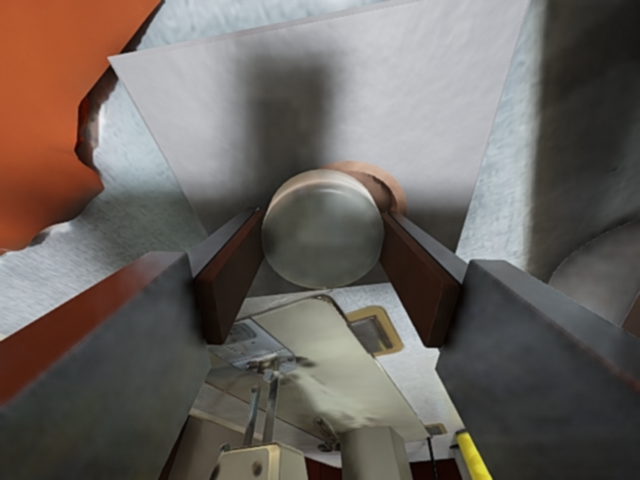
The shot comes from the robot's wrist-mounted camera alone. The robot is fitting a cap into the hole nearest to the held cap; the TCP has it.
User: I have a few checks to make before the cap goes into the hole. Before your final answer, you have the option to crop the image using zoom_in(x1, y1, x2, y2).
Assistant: zoom_in(180, 50, 480, 350)
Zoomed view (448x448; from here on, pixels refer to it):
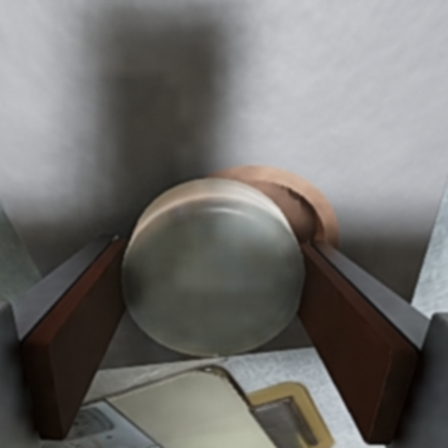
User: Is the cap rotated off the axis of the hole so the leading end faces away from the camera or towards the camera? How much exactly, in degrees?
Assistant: 5 degrees away
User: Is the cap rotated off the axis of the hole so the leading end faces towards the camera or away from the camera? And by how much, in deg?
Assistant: 5 degrees away
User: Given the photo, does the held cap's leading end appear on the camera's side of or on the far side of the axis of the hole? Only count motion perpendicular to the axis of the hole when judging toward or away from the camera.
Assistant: Camera's side
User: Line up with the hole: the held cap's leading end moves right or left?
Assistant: Right
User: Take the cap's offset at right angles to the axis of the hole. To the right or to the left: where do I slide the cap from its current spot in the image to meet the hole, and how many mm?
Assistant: To the right, 8.9 mm
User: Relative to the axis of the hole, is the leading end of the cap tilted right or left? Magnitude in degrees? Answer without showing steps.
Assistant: 1 degree left
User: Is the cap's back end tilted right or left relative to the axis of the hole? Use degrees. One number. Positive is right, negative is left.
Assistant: 1
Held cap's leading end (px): (212, 256)
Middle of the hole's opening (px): (245, 256)
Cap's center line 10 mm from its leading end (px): (213, 277)
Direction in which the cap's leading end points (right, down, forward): [-0.02, -0.55, 0.83]
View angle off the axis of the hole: 35 degrees
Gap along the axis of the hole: 3.4 mm
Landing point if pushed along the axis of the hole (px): (211, 249)
